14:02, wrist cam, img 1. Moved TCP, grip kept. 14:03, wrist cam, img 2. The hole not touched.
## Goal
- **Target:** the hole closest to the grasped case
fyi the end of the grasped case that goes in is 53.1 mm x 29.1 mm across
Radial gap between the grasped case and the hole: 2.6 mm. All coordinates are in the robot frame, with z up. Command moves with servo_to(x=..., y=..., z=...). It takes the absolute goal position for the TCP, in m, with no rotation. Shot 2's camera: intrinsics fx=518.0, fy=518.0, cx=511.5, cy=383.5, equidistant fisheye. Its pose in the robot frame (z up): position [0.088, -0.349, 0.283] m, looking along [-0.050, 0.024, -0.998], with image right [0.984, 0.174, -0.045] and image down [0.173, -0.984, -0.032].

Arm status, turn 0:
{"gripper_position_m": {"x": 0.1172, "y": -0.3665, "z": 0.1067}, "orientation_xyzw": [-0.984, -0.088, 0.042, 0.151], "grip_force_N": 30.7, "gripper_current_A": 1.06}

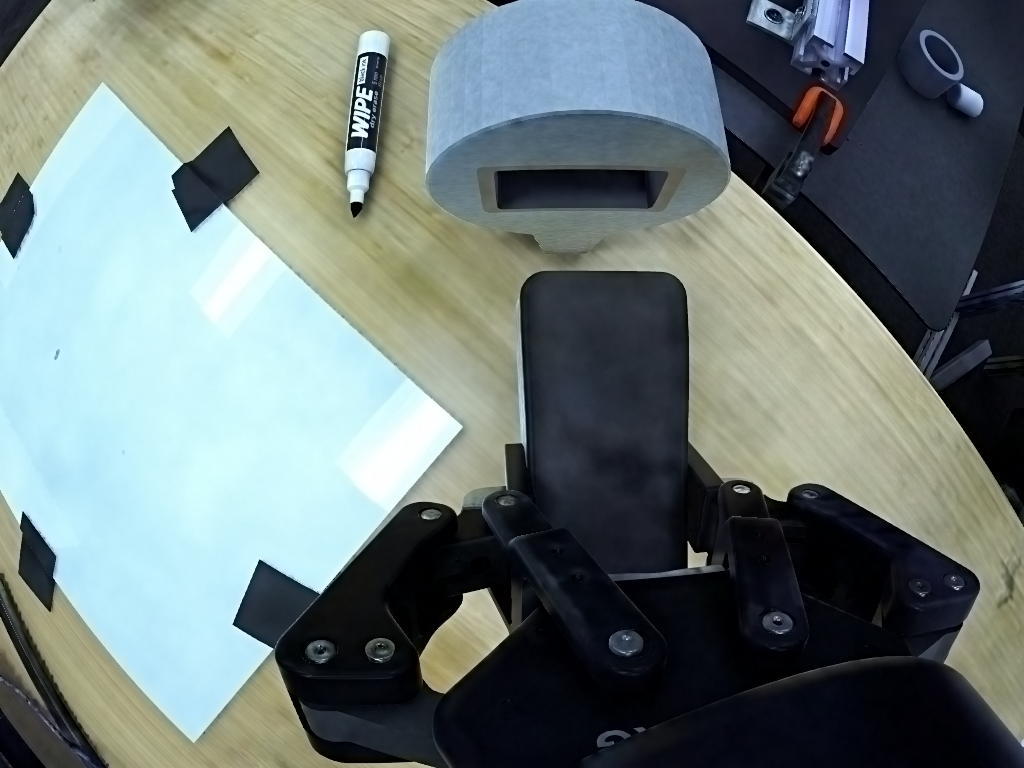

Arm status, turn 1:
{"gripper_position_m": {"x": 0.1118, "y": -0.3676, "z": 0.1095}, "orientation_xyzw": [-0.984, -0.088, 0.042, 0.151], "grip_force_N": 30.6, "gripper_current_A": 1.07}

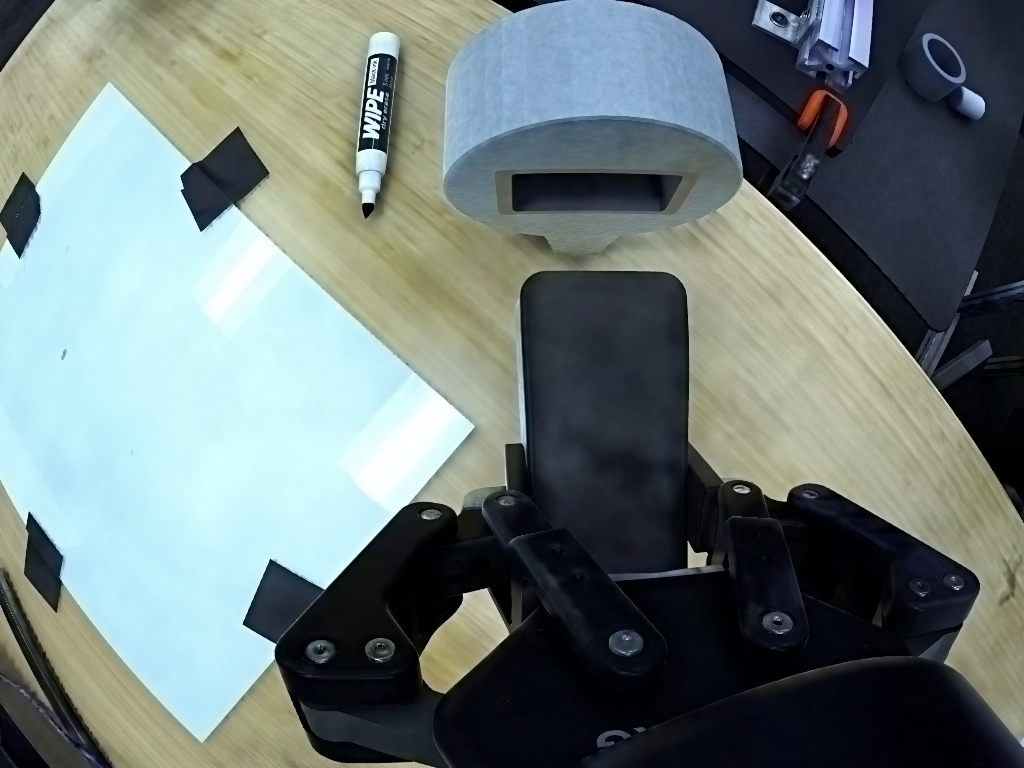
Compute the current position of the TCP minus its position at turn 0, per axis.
{"x": -0.0054, "y": -0.0011, "z": 0.0028}
